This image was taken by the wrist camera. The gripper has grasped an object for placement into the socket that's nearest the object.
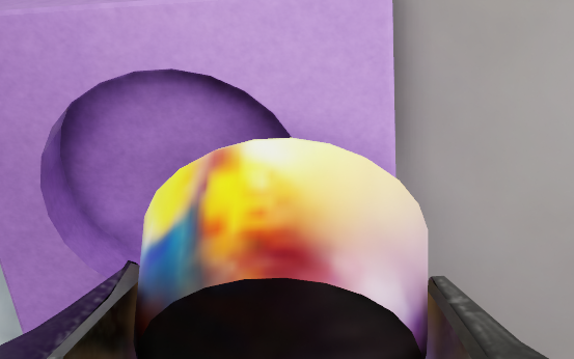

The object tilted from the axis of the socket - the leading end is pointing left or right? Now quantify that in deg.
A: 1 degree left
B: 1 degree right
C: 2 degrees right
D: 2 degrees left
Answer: D
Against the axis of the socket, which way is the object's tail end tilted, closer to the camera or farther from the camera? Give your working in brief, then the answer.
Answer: If it were straight, the object would be seen about 34° from end-on
It's seen about 48° from end-on
Its tail end leans 48 - 34 = 14° farther from the camera, so its leading end points closer to the camera
Answer: Farther
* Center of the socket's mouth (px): (175, 193)
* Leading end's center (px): (286, 237)
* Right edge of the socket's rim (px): (306, 215)
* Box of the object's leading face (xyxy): [150, 133, 421, 318]
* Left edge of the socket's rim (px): (39, 170)
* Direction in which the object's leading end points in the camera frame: [0.01, -0.66, 0.75]
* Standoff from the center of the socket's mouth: 15.8 mm
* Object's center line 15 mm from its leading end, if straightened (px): (284, 283)
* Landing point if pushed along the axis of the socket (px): (288, 196)
